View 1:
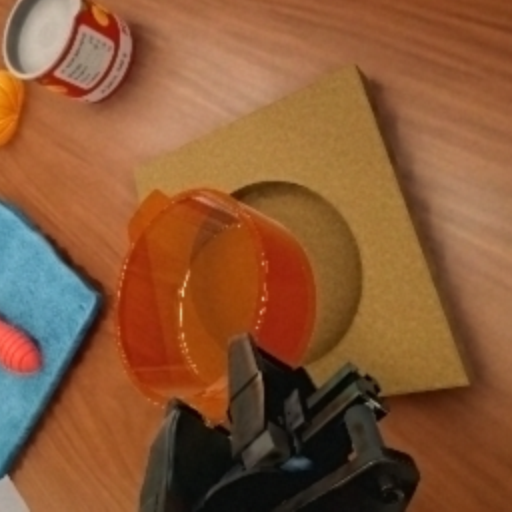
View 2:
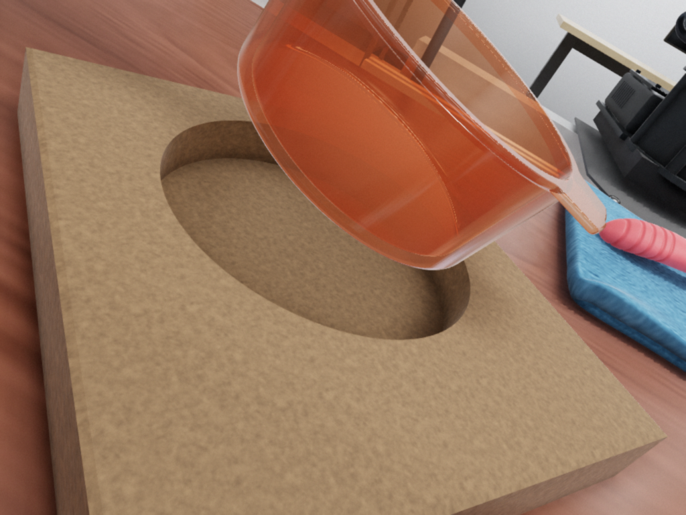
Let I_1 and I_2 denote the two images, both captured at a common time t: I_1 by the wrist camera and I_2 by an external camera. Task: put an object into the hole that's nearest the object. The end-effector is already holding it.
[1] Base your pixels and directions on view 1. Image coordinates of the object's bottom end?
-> [240, 305]

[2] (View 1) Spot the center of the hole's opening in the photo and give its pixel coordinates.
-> [266, 272]

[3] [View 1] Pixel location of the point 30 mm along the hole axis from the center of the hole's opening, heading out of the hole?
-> [235, 270]

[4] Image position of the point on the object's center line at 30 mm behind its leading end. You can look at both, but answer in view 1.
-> [192, 294]

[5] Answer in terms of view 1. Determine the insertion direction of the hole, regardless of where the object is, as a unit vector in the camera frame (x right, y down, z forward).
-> [0.58, 0.15, 0.80]

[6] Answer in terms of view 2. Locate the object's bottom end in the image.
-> [360, 150]

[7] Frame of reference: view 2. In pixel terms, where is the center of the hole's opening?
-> [328, 212]

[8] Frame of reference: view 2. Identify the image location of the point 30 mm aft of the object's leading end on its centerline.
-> [439, 71]

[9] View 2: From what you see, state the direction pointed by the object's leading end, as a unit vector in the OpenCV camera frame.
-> [-0.64, 0.55, 0.54]

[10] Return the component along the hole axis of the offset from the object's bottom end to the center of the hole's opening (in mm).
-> 13.1 mm

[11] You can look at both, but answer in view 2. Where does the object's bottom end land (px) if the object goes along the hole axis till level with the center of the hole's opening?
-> [340, 188]

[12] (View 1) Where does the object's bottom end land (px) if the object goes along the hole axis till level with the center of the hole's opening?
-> [253, 304]

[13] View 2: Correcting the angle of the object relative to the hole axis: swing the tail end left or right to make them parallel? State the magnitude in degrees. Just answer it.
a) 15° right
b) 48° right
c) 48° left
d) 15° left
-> d

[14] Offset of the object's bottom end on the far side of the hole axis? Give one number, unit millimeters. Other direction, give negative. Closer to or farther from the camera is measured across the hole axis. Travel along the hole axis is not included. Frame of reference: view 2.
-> 16.2

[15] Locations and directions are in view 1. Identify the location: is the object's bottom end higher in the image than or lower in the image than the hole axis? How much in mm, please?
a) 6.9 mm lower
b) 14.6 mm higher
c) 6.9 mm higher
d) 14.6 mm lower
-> d

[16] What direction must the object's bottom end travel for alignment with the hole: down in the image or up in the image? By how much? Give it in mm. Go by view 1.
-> up, 14.6 mm
